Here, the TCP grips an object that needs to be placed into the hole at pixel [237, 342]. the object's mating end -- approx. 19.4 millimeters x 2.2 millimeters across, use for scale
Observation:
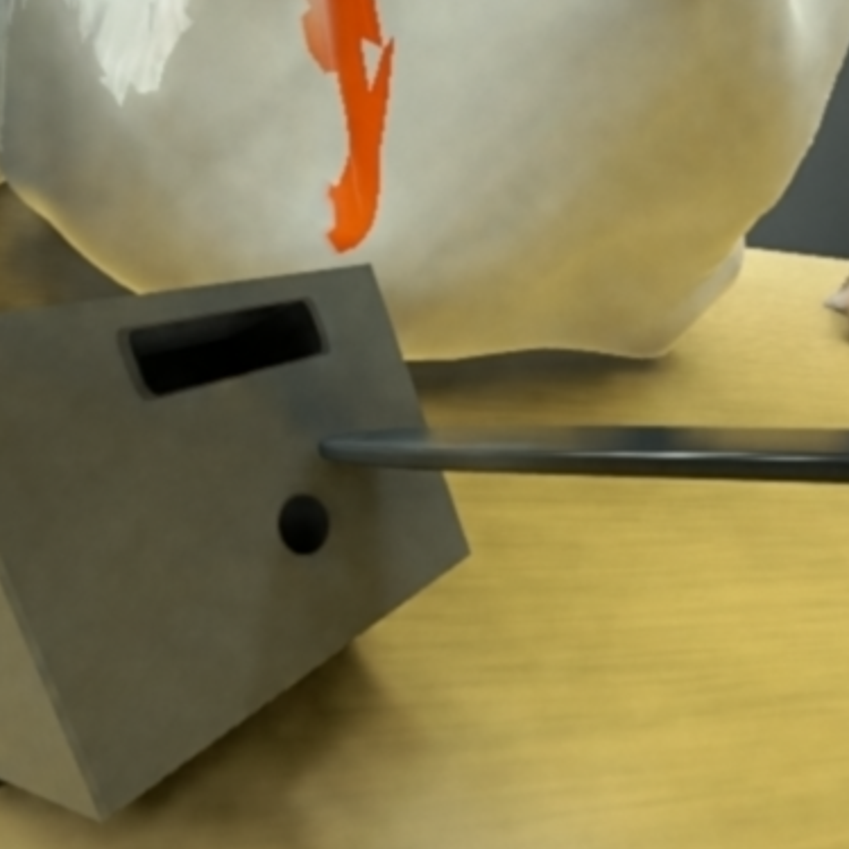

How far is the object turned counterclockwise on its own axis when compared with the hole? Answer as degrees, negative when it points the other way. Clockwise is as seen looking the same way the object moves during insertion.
-9

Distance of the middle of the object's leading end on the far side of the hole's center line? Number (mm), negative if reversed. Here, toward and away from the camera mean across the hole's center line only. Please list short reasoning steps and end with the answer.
Leading end at [337, 442], hole at [237, 342]
Gap along the axis ≈ 0.5 mm
Pushed straight in, it lands at [335, 443]
Its miss has a component of 52.2 px away from the camera
Scale that way ≈ 6.73 px/mm
Offset = 52.2 / 6.73 = 7.8 mm
Final answer: +7.8

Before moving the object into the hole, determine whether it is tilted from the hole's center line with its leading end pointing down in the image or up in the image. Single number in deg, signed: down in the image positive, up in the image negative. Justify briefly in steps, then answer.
Leading end at [337, 442]
50 mm back along its center line: [745, 451]
If it were straight, that would be at [727, 334]
The difference has a component of 114.9 px down in the image
At about 12.11 px/mm, that's 114.9 / 12.11 = 9.5 mm
Its rear end leans asin(9.5 / 50) = 11° that way, so its leading end points up in the image
Final answer: -11
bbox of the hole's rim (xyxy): [123, 299, 325, 397]
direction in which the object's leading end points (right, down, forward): [-0.78, 0.00, 0.62]
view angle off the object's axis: 41°
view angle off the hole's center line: 36°
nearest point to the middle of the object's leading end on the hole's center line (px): [239, 341]
